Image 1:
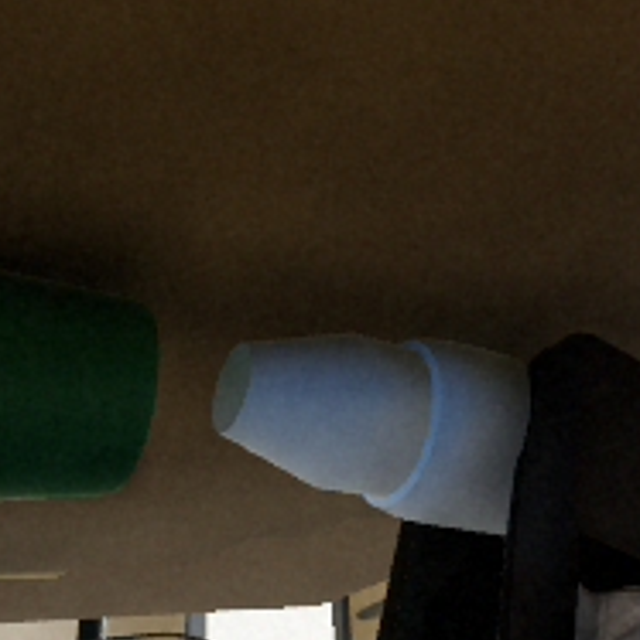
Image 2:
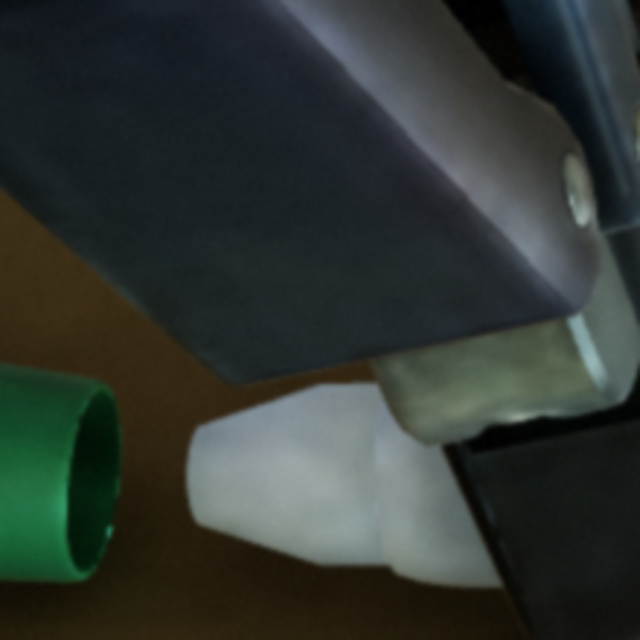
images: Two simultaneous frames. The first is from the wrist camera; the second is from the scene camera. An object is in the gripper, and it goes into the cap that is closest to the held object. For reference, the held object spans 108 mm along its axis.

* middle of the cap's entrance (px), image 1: (123, 395)
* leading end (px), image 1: (231, 387)
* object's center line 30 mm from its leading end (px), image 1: (504, 444)
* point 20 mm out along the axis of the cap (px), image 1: (334, 412)
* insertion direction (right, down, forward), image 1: [-0.78, -0.20, -0.59]
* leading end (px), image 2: (202, 475)
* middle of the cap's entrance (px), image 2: (93, 481)
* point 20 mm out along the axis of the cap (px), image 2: (336, 506)
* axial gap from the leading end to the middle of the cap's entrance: 8 mm
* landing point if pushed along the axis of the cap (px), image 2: (103, 465)
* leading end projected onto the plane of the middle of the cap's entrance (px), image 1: (136, 378)

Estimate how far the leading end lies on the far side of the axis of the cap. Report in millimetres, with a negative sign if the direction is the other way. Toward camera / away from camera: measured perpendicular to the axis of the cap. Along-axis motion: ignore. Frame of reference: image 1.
-3

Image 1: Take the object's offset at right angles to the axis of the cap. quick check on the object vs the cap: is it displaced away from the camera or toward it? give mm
toward the camera, 3 mm

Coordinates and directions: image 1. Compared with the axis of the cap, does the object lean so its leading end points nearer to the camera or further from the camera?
further

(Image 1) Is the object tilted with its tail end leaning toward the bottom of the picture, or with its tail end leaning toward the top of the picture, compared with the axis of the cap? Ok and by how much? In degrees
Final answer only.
down, 6°

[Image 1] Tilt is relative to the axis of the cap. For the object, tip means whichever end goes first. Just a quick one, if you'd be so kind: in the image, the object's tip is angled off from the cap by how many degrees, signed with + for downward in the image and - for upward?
-6°

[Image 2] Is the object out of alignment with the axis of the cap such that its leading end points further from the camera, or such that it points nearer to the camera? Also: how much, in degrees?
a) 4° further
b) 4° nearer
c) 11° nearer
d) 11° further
a

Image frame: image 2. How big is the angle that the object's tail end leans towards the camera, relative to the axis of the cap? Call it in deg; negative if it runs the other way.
4
